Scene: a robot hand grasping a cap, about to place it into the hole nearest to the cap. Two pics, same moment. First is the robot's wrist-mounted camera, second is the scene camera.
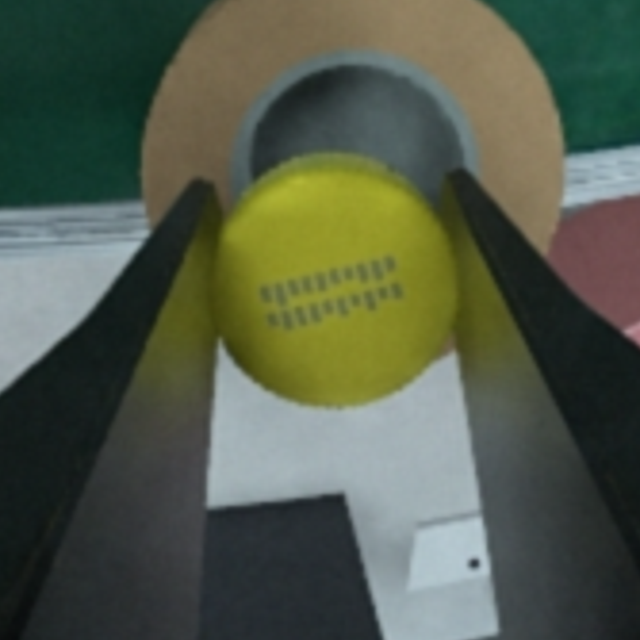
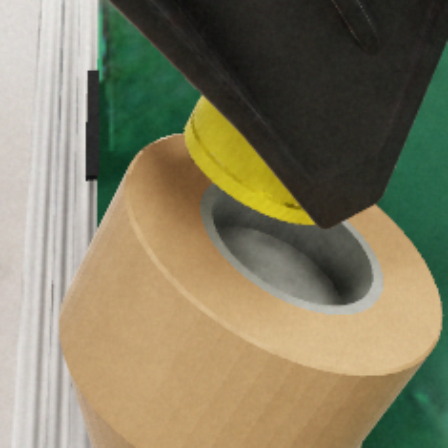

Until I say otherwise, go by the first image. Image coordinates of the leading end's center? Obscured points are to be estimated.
(332, 261)
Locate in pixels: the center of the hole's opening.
(355, 174)
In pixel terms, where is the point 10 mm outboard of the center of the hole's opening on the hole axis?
(358, 182)
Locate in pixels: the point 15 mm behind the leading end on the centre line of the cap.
(333, 286)
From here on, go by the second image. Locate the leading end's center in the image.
(265, 167)
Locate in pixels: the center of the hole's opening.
(295, 241)
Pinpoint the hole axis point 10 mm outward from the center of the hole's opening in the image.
(319, 202)
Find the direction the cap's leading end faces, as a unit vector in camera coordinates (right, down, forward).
[-0.52, 0.73, 0.44]
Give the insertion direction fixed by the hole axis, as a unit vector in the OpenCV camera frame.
[-0.52, 0.72, 0.46]
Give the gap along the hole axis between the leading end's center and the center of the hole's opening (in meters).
0.0111 m
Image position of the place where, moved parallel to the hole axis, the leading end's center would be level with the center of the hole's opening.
(239, 212)
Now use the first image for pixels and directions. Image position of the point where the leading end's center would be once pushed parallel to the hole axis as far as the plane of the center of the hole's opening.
(331, 246)
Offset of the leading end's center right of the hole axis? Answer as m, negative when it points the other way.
-0.0037
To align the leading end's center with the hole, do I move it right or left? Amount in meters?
Right, 0.0037 m
